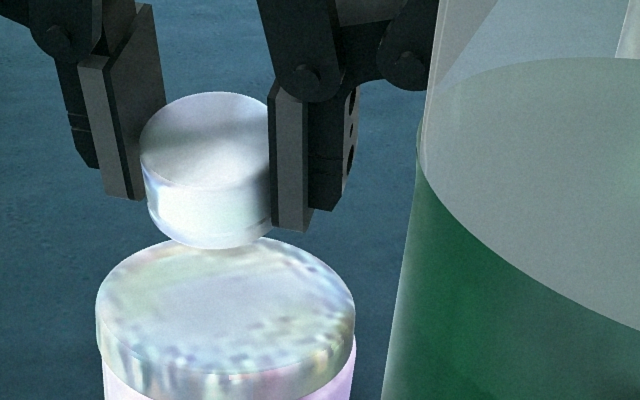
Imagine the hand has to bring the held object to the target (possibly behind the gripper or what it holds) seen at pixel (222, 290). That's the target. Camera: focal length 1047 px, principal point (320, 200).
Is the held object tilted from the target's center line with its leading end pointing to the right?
yes

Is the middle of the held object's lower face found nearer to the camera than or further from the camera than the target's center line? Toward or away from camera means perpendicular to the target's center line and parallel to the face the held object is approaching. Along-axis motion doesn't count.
nearer

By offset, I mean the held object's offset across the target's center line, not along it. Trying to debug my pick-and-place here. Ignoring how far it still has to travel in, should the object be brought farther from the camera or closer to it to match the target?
Farther

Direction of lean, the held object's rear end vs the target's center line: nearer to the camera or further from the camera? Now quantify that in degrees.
nearer, 16°

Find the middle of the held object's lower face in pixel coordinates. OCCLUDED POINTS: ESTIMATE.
(218, 201)

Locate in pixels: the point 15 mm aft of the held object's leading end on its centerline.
(213, 149)

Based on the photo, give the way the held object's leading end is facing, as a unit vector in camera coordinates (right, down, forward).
[0.00, 0.72, 0.69]

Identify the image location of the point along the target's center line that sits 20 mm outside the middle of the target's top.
(225, 215)

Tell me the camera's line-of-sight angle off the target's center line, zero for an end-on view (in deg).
57°

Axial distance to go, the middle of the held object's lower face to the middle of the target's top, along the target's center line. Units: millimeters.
25.5 mm

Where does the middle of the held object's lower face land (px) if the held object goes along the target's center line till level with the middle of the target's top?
(215, 299)

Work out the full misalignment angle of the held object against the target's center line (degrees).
16°
